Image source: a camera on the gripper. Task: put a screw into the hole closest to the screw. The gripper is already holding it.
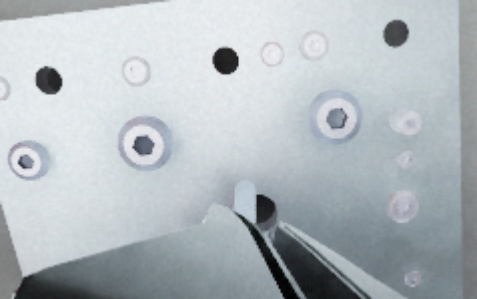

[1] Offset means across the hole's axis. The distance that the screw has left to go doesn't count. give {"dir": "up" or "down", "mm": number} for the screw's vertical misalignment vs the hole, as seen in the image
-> {"dir": "up", "mm": 7.4}

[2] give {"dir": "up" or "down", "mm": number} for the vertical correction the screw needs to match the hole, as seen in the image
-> {"dir": "down", "mm": 7.4}

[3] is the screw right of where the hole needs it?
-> no

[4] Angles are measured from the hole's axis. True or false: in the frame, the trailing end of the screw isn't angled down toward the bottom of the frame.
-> False

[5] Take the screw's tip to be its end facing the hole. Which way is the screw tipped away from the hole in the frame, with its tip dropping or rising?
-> rising

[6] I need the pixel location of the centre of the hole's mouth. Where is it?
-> (258, 213)

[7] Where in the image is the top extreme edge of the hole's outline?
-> (257, 194)

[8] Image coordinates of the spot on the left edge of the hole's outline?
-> (238, 214)

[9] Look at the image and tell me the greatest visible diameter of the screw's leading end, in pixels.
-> 21 px

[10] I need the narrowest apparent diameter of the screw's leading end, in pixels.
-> 18 px

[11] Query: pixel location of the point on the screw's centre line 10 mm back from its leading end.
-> (244, 210)

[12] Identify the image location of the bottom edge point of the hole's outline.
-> (258, 233)

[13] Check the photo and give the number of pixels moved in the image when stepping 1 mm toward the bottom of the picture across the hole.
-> 3.9

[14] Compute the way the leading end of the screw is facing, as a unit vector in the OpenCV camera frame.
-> [-0.02, -0.63, 0.78]

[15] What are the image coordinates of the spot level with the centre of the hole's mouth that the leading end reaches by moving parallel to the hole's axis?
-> (245, 184)

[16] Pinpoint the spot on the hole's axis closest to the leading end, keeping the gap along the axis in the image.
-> (258, 217)
